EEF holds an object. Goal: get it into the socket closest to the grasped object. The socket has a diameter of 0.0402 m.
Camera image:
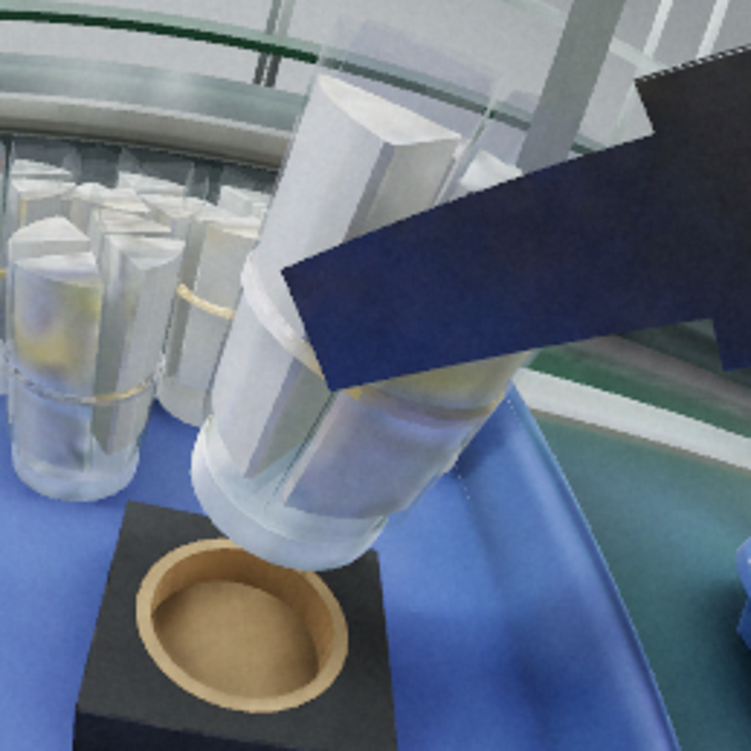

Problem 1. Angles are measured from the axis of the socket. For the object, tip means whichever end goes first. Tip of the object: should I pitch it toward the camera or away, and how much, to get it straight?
Toward, 6°
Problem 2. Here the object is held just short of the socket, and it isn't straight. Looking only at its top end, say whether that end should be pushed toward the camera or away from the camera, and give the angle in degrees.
Away from the camera, 6°
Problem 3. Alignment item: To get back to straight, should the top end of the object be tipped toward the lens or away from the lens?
The top end should be tipped 6° away from the lens.
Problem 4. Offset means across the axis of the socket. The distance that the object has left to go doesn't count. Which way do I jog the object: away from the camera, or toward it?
toward
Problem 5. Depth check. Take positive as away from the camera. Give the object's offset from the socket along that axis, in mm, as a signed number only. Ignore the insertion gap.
+3.6
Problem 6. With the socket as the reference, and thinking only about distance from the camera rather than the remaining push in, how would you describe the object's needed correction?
Closer to the camera
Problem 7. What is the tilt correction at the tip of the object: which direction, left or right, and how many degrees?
Right, 7°
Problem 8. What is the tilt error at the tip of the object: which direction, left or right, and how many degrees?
Left, 7°
